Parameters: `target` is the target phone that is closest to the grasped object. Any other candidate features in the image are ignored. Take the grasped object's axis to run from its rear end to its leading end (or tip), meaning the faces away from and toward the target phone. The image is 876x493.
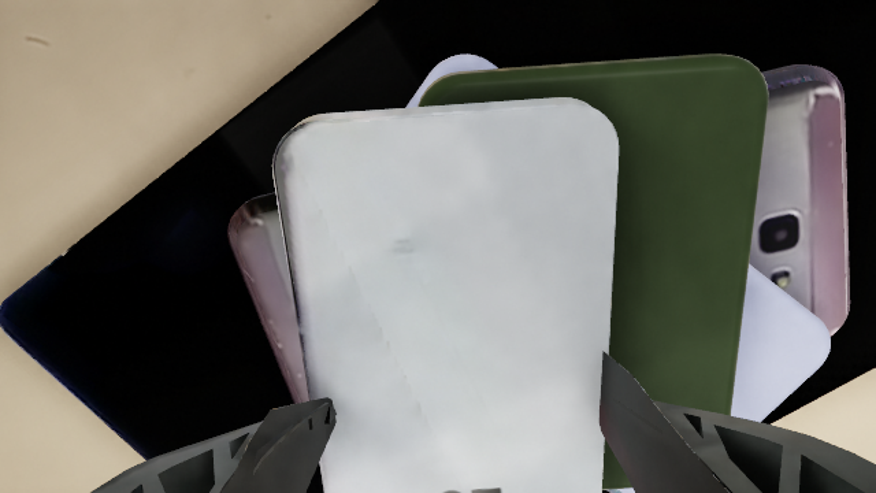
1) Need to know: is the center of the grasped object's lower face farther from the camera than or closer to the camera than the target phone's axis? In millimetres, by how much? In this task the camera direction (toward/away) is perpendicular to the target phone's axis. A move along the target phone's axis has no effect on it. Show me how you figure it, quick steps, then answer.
Leading end at (456, 376), target phone at (589, 310)
Gap along the axis ≈ 3.0 mm
Pushed straight on, it lands at (456, 369)
Its miss has a component of 23.6 px farther from the camera
Scale that way ≈ 4.19 px/mm
Offset = 23.6 / 4.19 = 5.6 mm
So: Farther, 5.6 mm
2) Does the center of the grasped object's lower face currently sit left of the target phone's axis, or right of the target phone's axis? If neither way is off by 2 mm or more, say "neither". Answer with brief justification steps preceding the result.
Leading end at (456, 376), target phone at (589, 310)
Gap along the axis ≈ 3.0 mm
Pushed straight on, it lands at (456, 369)
Its miss has a component of 144.4 px left
Scale that way ≈ 4.78 px/mm
Offset = 144.4 / 4.78 = 30.2 mm
So: Left
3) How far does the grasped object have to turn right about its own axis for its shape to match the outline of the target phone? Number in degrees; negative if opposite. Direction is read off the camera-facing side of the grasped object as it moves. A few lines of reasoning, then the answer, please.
Across its leading end, its midline runs from (316, 385) to (596, 368)
Matched to the target phone, that would run from (316, 386) to (596, 367)
So it's rolled about 0°
So: 0
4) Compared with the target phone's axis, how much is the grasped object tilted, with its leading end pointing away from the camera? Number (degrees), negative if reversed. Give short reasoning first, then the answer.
If it were straight, the grasped object would be seen about 32° from end-on
It's seen about 34° from end-on
Its rear end leans 34 - 32 = 2° farther from the camera, so its leading end points closer to the camera
So: -2
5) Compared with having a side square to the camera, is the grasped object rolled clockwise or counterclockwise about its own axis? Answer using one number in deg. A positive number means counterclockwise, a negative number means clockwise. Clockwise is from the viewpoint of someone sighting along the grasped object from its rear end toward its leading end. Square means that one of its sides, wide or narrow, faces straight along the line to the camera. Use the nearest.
-1
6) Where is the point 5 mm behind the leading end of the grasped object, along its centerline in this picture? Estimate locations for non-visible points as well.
(457, 390)
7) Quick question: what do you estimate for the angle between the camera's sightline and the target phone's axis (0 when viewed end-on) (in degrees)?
30°
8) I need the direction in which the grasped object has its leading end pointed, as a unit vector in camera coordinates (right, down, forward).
[-0.02, -0.37, 0.93]
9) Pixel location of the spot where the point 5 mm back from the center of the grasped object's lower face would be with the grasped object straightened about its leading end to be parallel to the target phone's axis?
(457, 390)
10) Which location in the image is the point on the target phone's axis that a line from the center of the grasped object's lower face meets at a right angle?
(593, 316)
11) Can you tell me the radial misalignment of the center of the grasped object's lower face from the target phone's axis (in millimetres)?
30.7 mm
